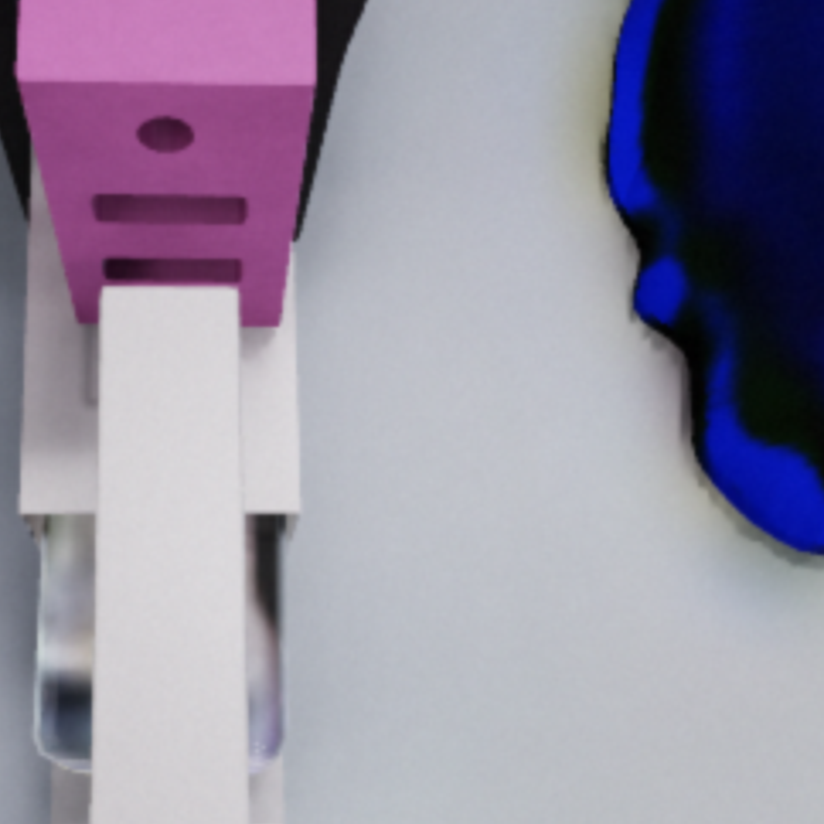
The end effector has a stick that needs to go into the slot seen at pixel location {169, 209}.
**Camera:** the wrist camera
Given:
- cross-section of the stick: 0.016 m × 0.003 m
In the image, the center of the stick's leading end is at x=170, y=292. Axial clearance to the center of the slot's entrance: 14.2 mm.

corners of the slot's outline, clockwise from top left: x=89, y=193, x=248, y=196, x=246, y=224, x=94, y=222
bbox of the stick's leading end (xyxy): [100, 284, 239, 299]
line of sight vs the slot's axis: 58.0°
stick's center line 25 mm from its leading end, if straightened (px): x=166, y=497
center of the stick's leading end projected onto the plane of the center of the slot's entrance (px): x=172, y=183
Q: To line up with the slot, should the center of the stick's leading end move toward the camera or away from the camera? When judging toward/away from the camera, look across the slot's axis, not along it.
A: away
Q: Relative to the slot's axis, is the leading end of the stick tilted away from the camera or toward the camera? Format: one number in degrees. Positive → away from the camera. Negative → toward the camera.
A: 3.7
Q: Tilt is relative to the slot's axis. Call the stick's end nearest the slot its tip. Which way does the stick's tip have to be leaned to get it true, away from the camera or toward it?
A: Toward
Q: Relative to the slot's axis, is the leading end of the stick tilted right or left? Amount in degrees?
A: left, 1.0°
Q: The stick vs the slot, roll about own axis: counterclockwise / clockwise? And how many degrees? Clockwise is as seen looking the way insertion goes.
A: clockwise, 1.2°
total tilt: 3.8°
